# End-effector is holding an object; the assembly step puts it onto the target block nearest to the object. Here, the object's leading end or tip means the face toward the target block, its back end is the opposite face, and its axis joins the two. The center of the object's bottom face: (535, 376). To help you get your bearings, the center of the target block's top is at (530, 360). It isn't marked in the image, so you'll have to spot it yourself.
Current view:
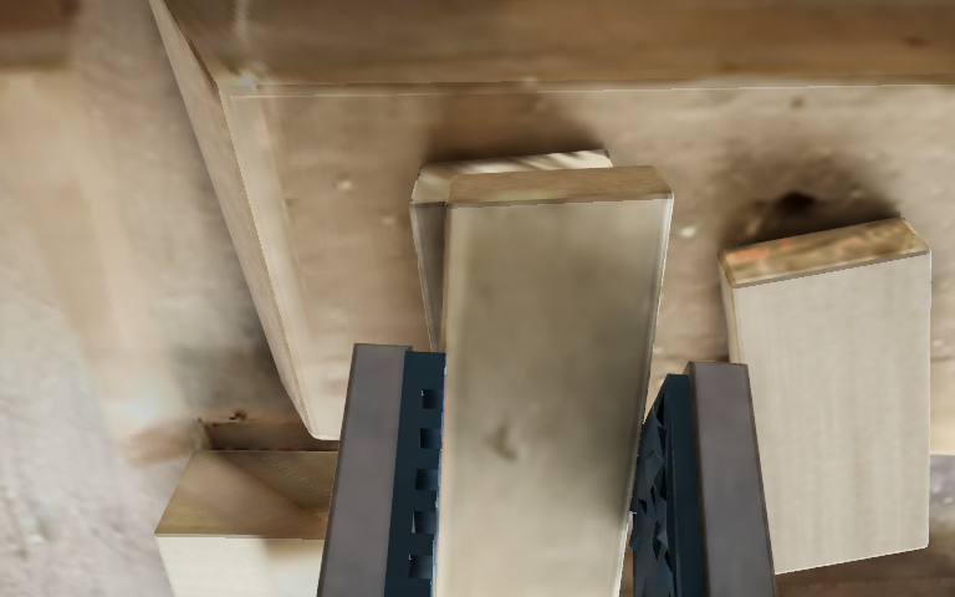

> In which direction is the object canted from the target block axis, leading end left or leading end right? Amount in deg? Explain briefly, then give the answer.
Leading end at (535, 376)
10 mm back along its center line: (538, 414)
If it were straight, that would be at (536, 422)
The difference has a component of 1.9 px right
At about 9.02 px/mm, that's 1.9 / 9.02 = 0.2 mm
Its back end leans asin(0.2 / 10) = 1° that way, so its leading end points left
Final answer: 1 degree left

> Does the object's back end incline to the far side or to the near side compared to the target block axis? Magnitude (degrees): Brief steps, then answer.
If it were straight, the object would be seen about 31° from end-on
It's seen about 25° from end-on
Its back end leans 31 - 25 = 6° to the near side, so its leading end points to the far side
Final answer: 6 degrees to the near side

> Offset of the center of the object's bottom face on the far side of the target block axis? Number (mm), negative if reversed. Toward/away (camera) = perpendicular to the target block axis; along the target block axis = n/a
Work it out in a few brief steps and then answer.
Leading end at (535, 376), target block at (530, 360)
Gap along the axis ≈ 3.5 mm
Pushed straight on, it lands at (534, 361)
Its miss has a component of 0.9 px to the far side
Scale that way ≈ 7.04 px/mm
Offset = 0.9 / 7.04 = 0.1 mm
Final answer: +0.1

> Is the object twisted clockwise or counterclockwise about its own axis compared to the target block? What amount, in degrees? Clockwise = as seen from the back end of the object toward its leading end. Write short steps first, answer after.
Across its leading end, its midline runs from (440, 370) to (629, 382)
Matched to the target block, that would run from (441, 384) to (630, 367)
So it's rolled about 10° clockwise
Final answer: 10 degrees clockwise

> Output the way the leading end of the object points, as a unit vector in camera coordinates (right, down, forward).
[0.02, -0.35, 0.94]

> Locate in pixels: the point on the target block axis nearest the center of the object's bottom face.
(530, 375)
